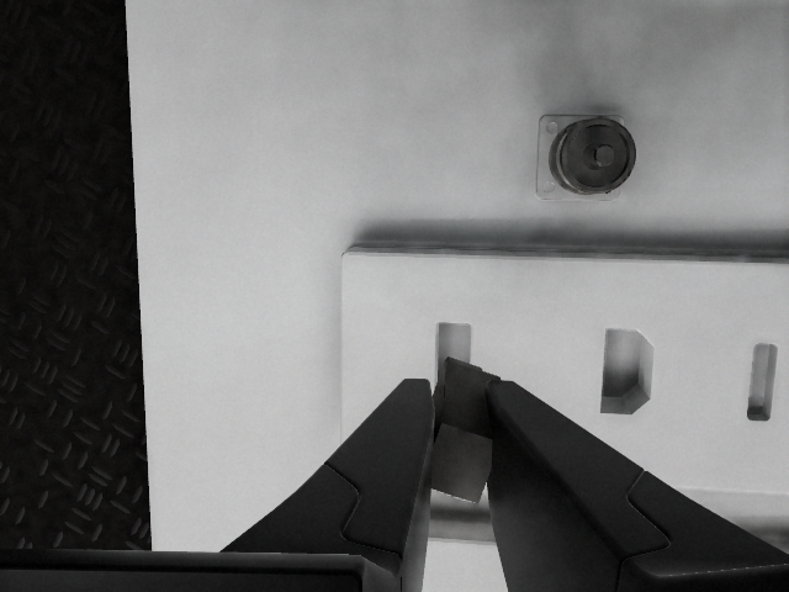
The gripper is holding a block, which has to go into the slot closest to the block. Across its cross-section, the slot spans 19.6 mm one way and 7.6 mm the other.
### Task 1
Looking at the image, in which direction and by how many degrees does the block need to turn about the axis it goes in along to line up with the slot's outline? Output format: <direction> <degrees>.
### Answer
counterclockwise 18
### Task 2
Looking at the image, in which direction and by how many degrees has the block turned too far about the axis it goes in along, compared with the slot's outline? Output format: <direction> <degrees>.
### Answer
clockwise 18
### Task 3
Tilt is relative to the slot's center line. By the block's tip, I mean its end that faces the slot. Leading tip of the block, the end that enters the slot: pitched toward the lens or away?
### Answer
Away
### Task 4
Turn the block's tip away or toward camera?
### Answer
toward
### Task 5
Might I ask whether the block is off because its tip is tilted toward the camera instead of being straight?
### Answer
No
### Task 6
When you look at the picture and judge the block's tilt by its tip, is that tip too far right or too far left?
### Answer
The tip is too far left.
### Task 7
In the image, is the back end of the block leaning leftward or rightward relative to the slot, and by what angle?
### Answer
Rightward, 6°
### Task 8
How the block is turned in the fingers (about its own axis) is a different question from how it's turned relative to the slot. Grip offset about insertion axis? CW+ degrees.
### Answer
+17°
